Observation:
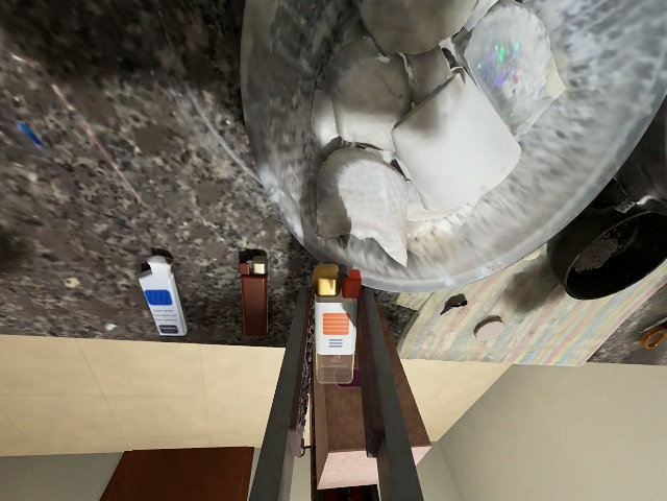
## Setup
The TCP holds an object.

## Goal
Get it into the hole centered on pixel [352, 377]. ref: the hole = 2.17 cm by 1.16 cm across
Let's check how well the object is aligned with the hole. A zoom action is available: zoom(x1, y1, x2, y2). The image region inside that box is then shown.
zoom(210, 260, 440, 490)
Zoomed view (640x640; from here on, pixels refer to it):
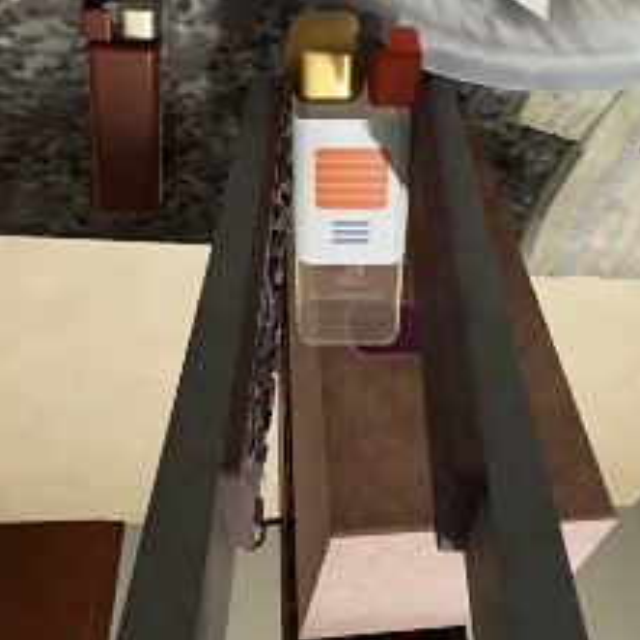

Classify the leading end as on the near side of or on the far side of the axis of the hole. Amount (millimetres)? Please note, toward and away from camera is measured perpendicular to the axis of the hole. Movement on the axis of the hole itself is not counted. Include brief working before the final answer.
Leading end at (347, 327), hole at (397, 328)
Gap along the axis ≈ 15.5 mm
Pushed straight in, it lands at (337, 368)
Its miss has a component of 60.2 px to the near side
Scale that way ≈ 4.33 px/mm
Offset = 60.2 / 4.33 = 13.9 mm
Answer: 13.9 mm to the near side

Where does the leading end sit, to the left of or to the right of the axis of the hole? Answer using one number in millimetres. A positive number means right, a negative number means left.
-10.2

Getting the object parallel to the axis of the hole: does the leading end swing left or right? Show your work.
Leading end at (347, 327)
50 mm back along its center line: (351, 137)
If it were straight, that would be at (392, 152)
The difference has a component of 43.7 px left
At about 6.0 px/mm, that's 43.7 / 6.0 = 7.3 mm
Its back end leans asin(7.3 / 50) = 8° that way, so its leading end points right
Answer: left
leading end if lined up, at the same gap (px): (410, 287)
